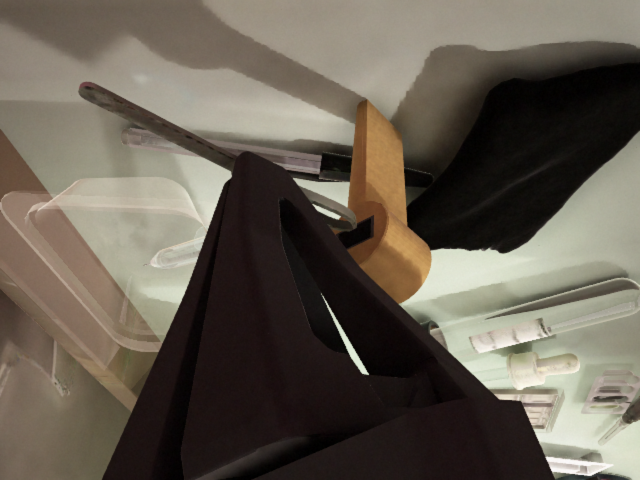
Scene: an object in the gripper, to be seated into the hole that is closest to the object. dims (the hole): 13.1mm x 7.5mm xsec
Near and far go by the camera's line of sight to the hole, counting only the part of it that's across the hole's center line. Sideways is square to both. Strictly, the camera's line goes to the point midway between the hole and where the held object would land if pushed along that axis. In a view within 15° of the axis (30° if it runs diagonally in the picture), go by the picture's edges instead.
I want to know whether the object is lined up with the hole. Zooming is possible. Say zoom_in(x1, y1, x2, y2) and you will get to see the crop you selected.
zoom_in(300, 170, 410, 280)
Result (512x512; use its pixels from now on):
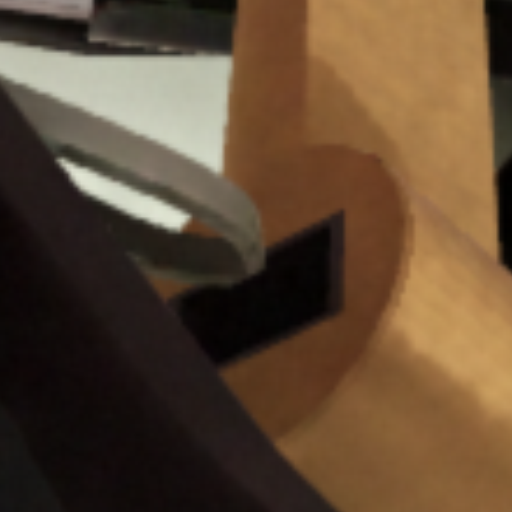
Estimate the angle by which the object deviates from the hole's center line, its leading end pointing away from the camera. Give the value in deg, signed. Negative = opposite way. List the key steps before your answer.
If it were straight, the object would be seen about 55° from end-on
It's seen about 46° from end-on
Its back end leans 55 - 46 = 9° nearer to the camera, so its leading end points further from the camera
So: 9
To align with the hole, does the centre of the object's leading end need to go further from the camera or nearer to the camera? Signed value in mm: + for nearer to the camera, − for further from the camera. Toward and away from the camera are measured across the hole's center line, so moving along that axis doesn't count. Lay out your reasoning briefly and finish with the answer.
Leading end at (244, 257), hole at (251, 305)
Gap along the axis ≈ 4.5 mm
Pushed straight in, it lands at (289, 293)
Its miss has a component of 22.4 px nearer to the camera
Scale that way ≈ 8.9 px/mm
Offset = 22.4 / 8.9 = 2.5 mm
So: -2.5
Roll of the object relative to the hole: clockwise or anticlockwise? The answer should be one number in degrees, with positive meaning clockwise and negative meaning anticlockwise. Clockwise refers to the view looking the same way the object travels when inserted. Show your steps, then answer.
Across its leading end, its midline runs from (243, 237) to (246, 277)
Matched to the hole, that would run from (242, 238) to (247, 277)
So it's rolled about 2° clockwise
So: 2
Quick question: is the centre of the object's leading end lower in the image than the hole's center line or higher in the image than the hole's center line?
Higher
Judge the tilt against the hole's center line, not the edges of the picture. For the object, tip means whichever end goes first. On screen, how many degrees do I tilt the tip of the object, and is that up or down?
9°, down
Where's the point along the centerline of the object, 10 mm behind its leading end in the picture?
(139, 204)
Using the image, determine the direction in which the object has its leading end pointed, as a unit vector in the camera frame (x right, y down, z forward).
[0.69, 0.31, 0.66]
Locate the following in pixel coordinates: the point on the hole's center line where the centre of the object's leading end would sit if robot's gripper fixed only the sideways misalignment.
(206, 270)
